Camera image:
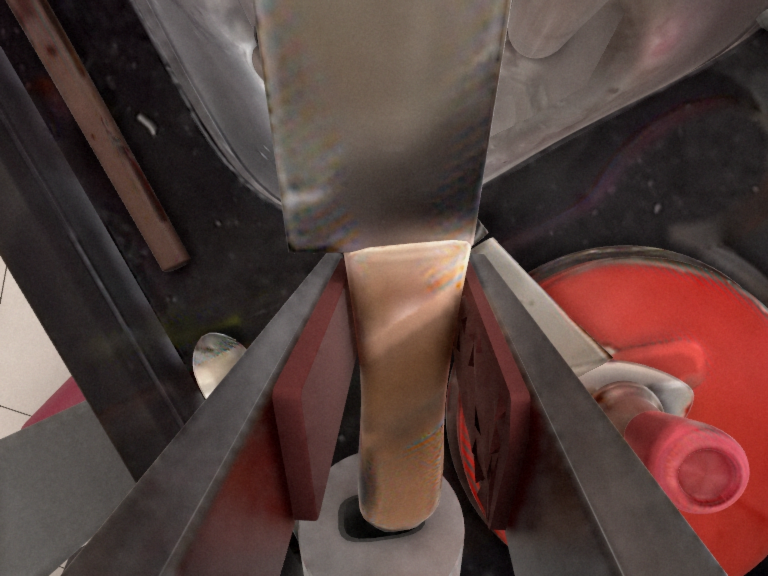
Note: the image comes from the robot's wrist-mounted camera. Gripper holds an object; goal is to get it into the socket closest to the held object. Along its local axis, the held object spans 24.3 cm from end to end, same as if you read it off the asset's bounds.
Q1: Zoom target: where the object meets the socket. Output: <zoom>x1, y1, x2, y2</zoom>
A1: <zoom>250, 166, 660, 576</zoom>
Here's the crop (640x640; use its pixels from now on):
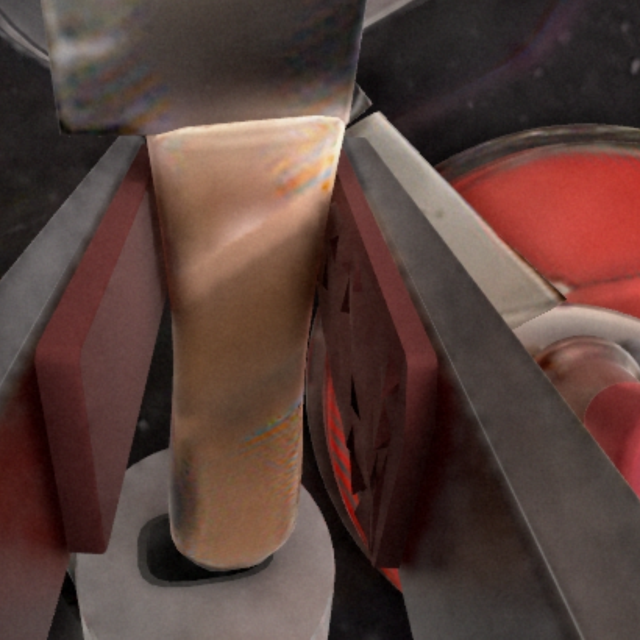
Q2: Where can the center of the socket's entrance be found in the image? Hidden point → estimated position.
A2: [205, 543]
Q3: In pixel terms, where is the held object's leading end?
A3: [231, 539]
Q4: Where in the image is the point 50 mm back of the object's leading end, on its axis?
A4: [233, 422]
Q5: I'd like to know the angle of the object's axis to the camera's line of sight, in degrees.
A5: 21°
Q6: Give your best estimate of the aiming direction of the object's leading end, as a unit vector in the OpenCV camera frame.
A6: [0.02, 0.79, 0.61]
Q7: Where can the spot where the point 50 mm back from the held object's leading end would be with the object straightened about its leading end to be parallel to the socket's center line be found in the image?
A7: [232, 369]
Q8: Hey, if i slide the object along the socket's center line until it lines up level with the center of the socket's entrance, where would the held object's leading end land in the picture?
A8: [230, 555]
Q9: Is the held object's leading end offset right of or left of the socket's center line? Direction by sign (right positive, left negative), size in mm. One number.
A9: 6.1
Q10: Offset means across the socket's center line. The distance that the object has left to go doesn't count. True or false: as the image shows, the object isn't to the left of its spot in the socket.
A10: True
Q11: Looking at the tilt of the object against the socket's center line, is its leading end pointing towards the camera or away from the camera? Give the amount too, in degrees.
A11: away, 14°
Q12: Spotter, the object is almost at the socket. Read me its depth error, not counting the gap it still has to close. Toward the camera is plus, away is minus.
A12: +2.9 mm
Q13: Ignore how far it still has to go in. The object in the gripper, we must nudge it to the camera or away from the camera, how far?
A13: Away from the camera, 2.9 mm.
